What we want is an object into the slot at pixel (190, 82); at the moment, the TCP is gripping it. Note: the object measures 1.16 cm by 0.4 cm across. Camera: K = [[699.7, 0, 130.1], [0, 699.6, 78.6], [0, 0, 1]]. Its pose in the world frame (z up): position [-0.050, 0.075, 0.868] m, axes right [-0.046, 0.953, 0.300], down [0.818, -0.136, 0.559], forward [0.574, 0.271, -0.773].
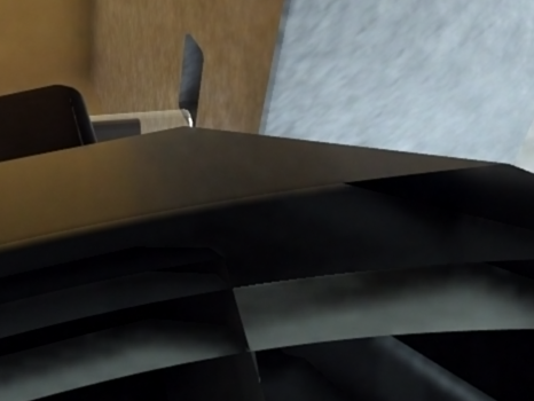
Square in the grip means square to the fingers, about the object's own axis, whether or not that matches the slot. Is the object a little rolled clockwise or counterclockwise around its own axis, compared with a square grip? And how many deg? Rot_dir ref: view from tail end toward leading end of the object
14° counterclockwise
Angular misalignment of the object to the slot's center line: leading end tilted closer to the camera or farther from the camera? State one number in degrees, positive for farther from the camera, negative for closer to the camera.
-16
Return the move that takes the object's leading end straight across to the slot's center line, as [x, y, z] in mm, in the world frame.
[-3.1, 0.0, -11.6]
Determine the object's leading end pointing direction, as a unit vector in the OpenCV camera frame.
[1.00, -0.07, -0.01]
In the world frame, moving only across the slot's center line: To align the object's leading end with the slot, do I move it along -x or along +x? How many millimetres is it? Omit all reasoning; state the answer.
3.1 mm -x
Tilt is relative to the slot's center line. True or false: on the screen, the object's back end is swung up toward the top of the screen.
True
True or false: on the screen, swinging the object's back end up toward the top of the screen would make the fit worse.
True
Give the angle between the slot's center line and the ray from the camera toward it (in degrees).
69
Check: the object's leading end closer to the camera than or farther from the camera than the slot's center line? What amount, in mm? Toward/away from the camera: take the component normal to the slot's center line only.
6.8 mm closer
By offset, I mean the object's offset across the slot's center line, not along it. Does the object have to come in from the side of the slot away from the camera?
No
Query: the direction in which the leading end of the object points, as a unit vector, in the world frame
[-0.11, 0.96, 0.27]
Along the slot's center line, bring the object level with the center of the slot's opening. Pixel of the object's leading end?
(217, 145)
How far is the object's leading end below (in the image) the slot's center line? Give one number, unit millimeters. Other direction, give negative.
+9.9
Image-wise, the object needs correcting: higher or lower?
Higher
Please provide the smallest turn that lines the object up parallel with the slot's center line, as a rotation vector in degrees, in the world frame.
[-16, 0, -6]
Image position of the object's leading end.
(192, 150)
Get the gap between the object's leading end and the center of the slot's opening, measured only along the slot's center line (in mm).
4.0
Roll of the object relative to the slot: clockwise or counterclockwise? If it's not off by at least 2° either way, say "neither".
Counterclockwise
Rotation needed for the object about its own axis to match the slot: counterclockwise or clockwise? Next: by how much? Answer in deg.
16° clockwise
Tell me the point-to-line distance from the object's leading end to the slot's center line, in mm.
12.0
